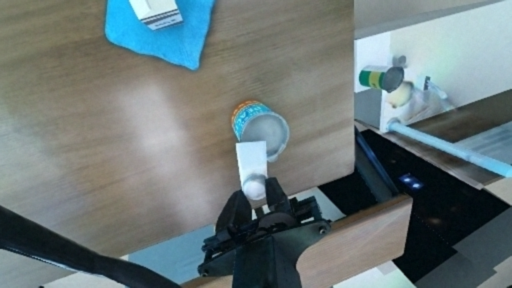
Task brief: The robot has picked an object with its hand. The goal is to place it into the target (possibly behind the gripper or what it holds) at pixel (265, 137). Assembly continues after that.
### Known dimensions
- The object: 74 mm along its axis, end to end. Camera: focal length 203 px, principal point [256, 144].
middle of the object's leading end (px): [251, 153]
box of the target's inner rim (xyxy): [242, 114, 287, 158]
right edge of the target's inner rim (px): [287, 135]
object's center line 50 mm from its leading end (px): [254, 175]
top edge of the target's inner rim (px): [265, 114]
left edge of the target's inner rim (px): [241, 139]
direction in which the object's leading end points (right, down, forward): [-0.09, -0.44, 0.90]

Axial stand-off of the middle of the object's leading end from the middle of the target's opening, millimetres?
Unclear at this size: probably 0 to 12 mm. A closer look would settle it.
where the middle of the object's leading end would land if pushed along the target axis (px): [250, 151]
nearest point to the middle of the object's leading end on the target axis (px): [266, 138]

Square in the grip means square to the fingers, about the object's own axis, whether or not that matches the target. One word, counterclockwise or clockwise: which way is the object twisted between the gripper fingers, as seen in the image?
clockwise

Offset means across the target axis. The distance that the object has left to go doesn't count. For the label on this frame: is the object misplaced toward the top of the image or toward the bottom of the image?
Bottom

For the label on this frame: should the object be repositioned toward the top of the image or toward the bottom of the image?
Top

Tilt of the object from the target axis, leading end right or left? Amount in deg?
right, 9 deg

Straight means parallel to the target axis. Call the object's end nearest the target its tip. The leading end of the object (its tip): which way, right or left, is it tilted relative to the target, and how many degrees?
Right, 9°
